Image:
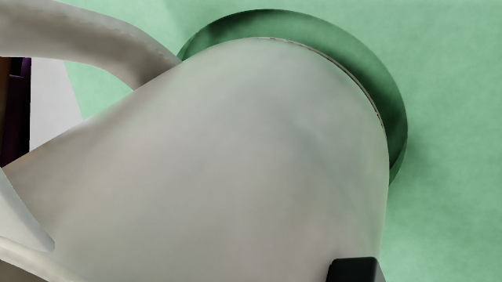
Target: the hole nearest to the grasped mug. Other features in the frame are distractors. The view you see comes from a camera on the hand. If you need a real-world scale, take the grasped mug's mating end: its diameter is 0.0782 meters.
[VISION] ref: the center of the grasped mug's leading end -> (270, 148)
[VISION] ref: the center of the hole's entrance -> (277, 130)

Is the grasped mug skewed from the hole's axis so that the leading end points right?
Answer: Yes
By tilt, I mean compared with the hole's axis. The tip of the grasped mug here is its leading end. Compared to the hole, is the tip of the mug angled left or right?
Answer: Right.
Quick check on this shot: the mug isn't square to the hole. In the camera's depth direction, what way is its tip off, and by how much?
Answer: Away from the camera, 5°
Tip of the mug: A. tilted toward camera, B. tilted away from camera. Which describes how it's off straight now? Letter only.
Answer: B
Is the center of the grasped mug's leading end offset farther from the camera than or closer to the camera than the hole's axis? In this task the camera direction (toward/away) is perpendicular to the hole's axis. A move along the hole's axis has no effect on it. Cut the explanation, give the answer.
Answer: Farther
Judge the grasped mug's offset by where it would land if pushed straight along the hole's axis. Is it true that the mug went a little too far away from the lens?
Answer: Yes
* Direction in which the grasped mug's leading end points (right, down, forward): [0.34, -0.44, 0.83]
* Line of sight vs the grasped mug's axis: 33°
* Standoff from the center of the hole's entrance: 0.005 m
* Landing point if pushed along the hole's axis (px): (274, 141)
